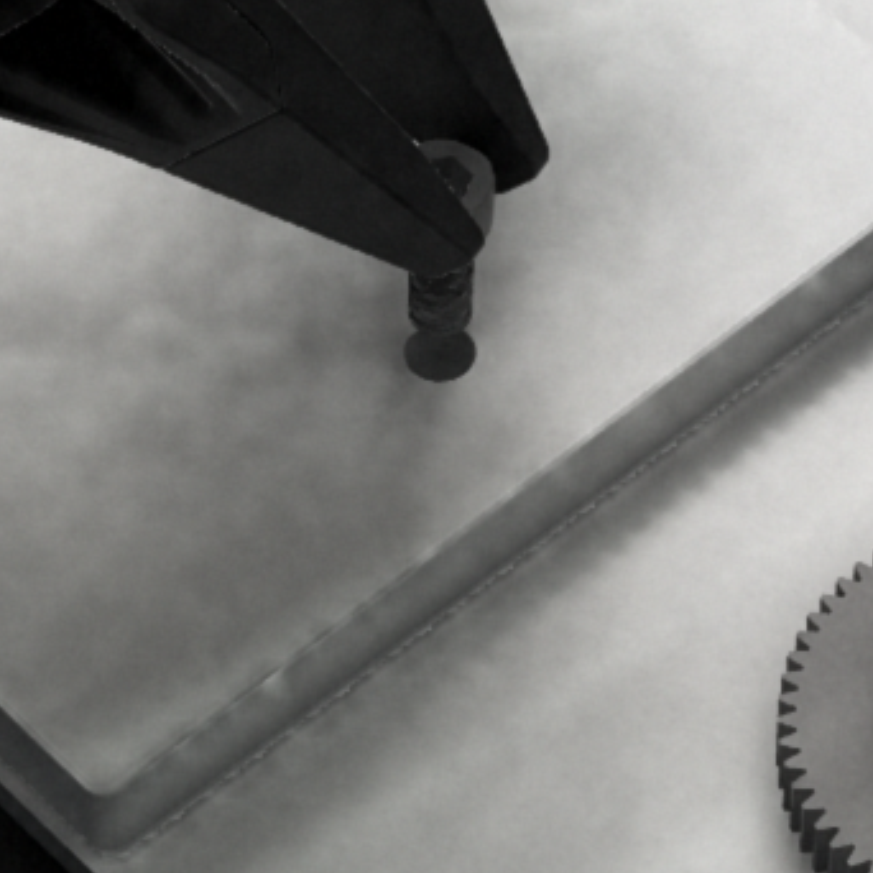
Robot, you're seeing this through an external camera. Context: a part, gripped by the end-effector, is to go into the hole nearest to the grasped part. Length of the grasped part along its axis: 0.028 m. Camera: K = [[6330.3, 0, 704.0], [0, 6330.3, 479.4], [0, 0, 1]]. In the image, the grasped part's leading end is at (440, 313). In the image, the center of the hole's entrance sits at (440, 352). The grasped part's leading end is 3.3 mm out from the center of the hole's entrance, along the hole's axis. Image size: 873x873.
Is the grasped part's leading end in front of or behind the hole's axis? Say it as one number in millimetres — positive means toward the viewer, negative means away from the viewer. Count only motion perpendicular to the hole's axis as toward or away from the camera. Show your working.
Lower end at (440, 313), hole at (440, 352)
Gap along the axis ≈ 3.3 mm
Pushed straight in, it lands at (441, 329)
Its miss has a component of 23.2 px away from the viewer
Scale that way ≈ 6.29 px/mm
Offset = 23.2 / 6.29 = 3.7 mm
Answer: -3.7

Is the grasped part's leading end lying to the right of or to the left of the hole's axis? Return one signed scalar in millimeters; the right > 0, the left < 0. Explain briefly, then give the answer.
Lower end at (440, 313), hole at (440, 352)
Gap along the axis ≈ 3.3 mm
Pushed straight in, it lands at (441, 329)
Its miss has a component of 1.9 px to the right
Scale that way ≈ 7.9 px/mm
Offset = 1.9 / 7.9 = 0.2 mm
Answer: 0.2
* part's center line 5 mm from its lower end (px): (440, 290)
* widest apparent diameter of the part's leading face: 65 px
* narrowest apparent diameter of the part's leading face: 52 px
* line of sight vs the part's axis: 36°
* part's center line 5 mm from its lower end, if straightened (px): (439, 289)
